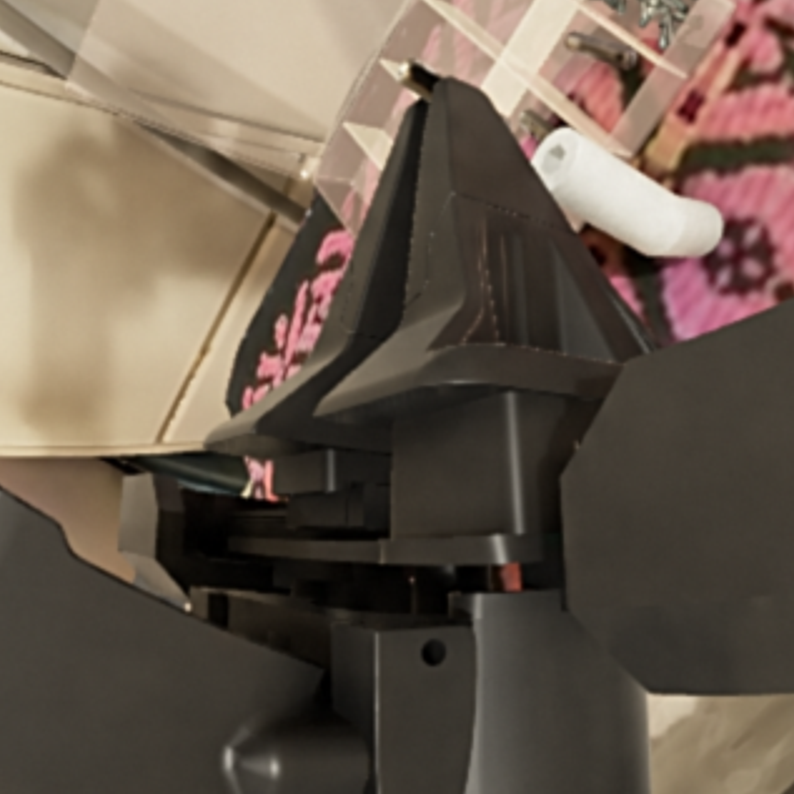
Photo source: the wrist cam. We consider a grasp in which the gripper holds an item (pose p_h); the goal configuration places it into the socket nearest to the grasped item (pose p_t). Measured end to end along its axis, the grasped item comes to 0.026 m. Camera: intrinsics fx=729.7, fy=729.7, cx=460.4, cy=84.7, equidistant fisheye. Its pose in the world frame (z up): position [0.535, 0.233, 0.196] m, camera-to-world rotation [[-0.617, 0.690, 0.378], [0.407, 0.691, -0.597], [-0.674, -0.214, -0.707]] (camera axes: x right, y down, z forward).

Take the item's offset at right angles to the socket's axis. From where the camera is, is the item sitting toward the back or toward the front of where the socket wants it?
back
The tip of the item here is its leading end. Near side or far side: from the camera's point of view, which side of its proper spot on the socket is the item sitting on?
Far side
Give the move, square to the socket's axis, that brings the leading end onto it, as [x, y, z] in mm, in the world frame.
[-1.6, 2.8, 1.3]
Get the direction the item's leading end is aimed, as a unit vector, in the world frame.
[0.01, 0.43, -0.90]
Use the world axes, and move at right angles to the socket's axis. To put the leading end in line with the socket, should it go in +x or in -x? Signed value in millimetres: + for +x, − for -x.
-2
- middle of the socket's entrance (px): (552, 160)
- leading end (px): (503, 131)
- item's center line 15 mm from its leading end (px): (447, 96)
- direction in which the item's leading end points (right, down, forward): [0.78, 0.50, 0.38]
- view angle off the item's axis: 63°
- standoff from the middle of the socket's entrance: 12 mm
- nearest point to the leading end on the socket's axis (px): (510, 134)
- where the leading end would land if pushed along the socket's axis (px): (545, 156)
